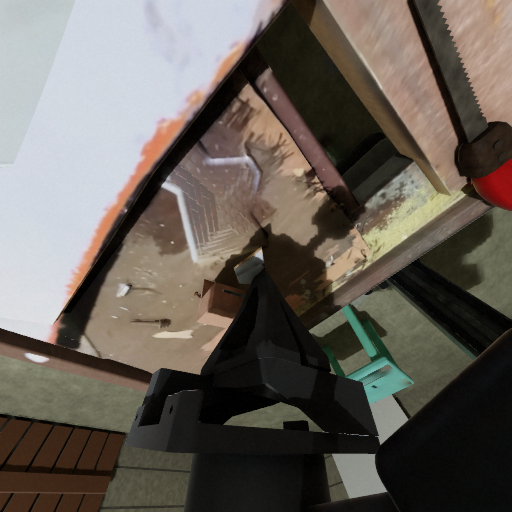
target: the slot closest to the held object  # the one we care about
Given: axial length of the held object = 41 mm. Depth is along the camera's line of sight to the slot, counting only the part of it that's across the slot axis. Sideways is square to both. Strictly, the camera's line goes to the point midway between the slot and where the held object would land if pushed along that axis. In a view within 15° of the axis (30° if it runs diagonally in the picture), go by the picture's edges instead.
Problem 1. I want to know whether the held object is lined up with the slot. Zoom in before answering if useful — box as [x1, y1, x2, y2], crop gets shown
[180, 230, 290, 340]
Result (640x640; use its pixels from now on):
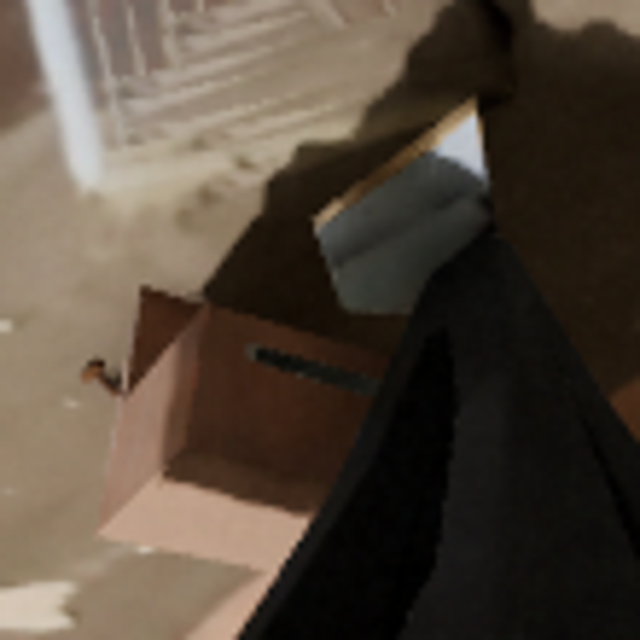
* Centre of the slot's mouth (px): (329, 375)
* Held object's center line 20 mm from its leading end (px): (411, 218)
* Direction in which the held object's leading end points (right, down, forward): [-0.37, 0.73, 0.58]
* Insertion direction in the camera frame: [-0.51, 0.53, 0.67]
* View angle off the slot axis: 36°
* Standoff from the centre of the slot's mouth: 19 mm
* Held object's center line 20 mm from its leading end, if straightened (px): (431, 248)
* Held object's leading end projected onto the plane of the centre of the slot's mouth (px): (309, 362)
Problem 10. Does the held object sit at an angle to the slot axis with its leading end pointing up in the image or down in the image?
Down
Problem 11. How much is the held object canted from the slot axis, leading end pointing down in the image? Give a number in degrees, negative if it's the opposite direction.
14
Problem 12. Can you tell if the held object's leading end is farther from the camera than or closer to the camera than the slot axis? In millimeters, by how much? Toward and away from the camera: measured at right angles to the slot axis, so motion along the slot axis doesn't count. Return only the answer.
1 mm closer
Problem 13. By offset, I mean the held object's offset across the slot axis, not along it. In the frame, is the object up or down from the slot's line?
It's up from the line in the frame.
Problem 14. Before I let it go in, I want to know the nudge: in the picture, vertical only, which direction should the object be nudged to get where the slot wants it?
Down
